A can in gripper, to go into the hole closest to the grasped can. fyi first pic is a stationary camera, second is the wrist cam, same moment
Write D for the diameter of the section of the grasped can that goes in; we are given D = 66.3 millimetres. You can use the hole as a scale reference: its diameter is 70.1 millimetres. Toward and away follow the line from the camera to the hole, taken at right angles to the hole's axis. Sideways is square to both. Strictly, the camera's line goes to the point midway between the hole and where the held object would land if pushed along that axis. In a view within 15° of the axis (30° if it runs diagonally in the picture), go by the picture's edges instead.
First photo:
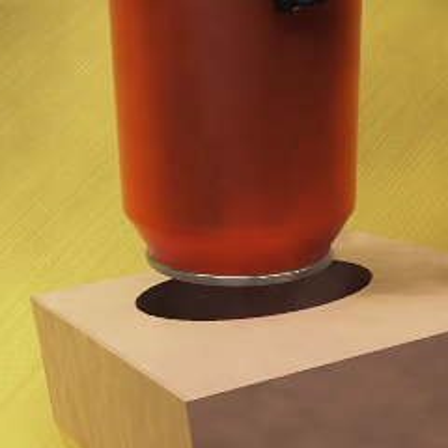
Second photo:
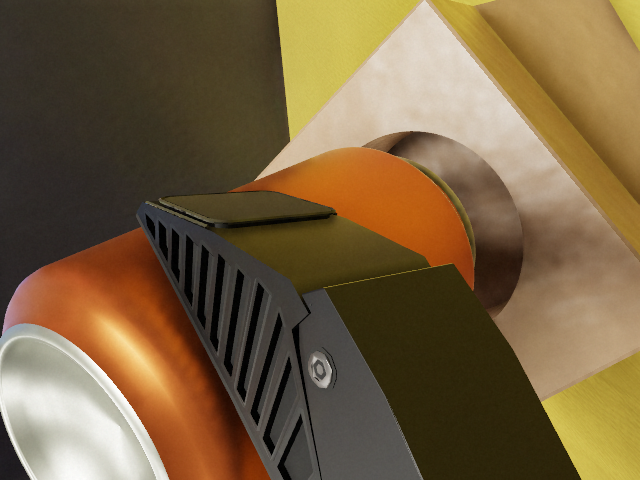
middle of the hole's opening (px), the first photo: [253, 286]
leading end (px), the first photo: [240, 256]
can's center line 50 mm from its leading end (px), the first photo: [236, 77]
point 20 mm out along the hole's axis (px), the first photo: [245, 219]
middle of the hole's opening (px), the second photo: [413, 240]
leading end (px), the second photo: [393, 239]
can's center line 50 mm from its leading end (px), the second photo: [297, 305]
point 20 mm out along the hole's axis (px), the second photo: [386, 255]
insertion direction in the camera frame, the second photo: [0.53, -0.22, 0.82]
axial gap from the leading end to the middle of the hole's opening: 9.8 mm
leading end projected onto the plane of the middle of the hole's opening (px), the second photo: [406, 233]
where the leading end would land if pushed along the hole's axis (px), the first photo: [244, 289]
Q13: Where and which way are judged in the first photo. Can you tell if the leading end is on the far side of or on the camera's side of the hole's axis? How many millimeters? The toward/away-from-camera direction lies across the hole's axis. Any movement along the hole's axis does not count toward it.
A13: camera's side, 1.6 mm
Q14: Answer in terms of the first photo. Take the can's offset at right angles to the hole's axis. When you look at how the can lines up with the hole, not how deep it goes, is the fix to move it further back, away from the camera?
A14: Yes
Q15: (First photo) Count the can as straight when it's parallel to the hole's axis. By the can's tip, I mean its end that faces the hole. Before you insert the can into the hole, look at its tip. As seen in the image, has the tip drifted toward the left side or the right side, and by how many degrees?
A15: The left side, 6 degrees
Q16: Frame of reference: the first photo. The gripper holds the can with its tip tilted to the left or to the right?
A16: The tip is tilted to the left.
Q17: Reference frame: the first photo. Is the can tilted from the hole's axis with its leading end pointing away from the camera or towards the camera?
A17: away
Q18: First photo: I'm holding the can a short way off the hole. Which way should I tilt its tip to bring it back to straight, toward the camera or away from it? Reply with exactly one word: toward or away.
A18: toward
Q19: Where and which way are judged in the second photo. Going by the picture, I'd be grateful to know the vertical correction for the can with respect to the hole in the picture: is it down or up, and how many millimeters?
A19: Down, 3.2 mm
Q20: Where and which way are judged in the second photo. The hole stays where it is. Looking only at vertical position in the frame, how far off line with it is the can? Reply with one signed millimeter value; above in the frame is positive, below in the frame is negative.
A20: +3.2 mm
